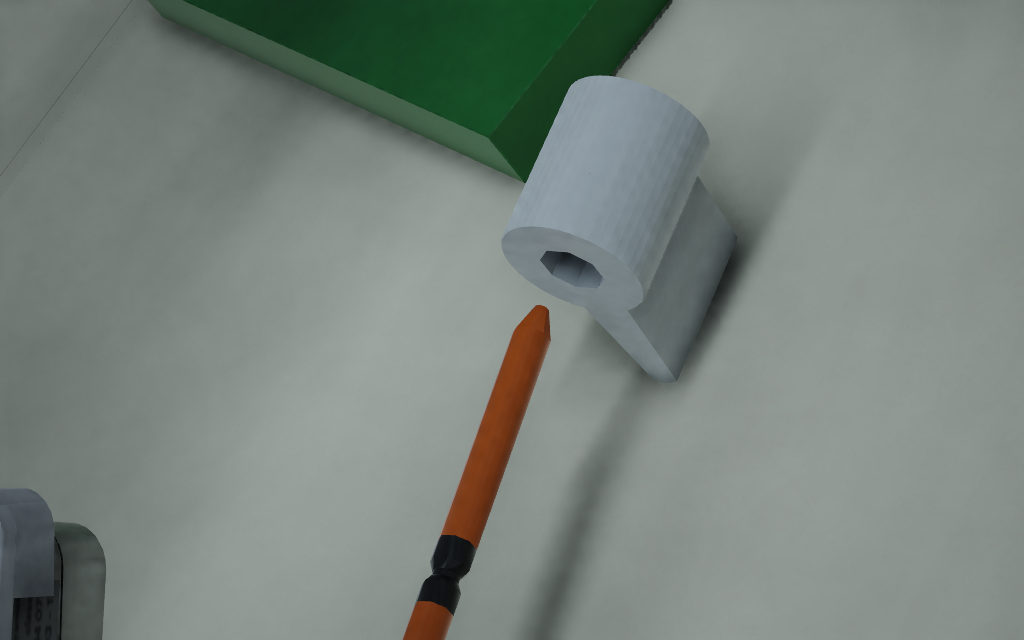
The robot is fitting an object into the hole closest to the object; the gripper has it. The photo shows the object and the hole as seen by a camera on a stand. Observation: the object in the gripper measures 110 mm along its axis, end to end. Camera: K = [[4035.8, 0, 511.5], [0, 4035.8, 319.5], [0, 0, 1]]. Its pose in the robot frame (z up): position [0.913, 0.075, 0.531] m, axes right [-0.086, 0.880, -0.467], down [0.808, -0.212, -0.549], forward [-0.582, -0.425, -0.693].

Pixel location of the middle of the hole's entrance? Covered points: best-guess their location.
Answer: [572, 269]
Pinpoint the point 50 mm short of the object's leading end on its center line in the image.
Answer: [454, 552]
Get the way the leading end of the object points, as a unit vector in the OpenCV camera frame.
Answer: [0.30, -0.82, 0.48]
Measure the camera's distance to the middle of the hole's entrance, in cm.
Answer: 71.2 cm
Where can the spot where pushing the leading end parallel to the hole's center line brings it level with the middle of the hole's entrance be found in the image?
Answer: [564, 258]
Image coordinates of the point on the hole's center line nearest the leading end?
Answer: [549, 320]
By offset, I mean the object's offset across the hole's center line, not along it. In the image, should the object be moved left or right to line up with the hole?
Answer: Right
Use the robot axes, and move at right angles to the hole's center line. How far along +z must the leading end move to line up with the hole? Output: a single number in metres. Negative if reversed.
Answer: -0.0036
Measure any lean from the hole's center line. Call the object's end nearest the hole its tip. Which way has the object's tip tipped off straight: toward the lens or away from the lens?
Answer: Away from the lens, by 5°.
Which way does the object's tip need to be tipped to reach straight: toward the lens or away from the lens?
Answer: Toward the lens, by 5°.
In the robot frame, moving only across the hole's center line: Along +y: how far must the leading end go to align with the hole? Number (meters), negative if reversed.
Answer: -0.0003
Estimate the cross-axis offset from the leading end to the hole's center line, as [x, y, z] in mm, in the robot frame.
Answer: [-0.1, -0.3, -3.6]
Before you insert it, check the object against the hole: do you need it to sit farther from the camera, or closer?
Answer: Farther
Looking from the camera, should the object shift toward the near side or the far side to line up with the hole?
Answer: Far side
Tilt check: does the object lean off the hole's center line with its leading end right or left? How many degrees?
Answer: Left, 4 degrees
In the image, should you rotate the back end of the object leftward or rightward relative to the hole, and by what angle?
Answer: Leftward, 4°
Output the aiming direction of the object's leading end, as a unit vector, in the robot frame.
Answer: [-0.97, 0.23, -0.02]
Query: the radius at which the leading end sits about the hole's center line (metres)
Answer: 0.0036 m
